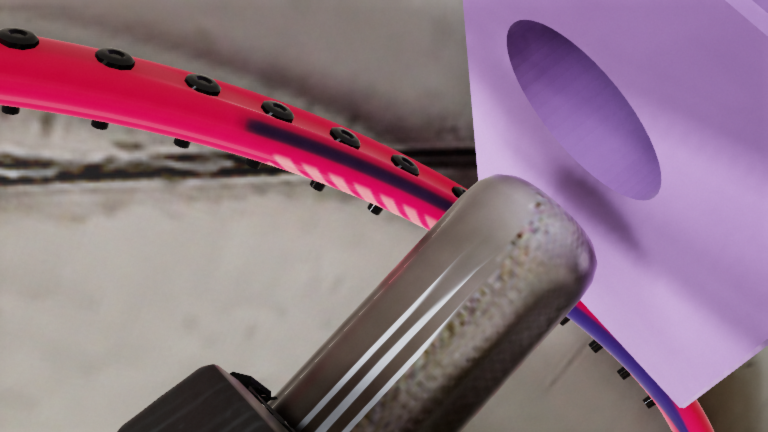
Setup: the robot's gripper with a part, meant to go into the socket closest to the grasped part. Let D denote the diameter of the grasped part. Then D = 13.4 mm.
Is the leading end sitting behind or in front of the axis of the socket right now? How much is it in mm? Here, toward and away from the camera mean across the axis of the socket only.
Behind, 9.2 mm
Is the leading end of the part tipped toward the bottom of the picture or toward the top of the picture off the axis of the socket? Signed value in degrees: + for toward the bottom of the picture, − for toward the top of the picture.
-8
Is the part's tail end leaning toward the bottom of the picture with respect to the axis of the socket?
Yes
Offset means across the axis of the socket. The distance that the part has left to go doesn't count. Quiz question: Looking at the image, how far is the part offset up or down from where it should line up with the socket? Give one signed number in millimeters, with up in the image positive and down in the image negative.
-4.9 mm
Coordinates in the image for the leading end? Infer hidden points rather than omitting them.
[551, 212]
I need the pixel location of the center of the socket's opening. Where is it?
[579, 112]
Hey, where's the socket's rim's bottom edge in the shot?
[651, 198]
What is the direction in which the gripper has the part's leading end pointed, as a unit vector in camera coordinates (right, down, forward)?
[0.68, -0.72, 0.11]
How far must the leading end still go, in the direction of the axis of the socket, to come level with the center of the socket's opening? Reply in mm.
4.3 mm
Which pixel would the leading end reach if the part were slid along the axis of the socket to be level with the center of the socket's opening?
[589, 182]
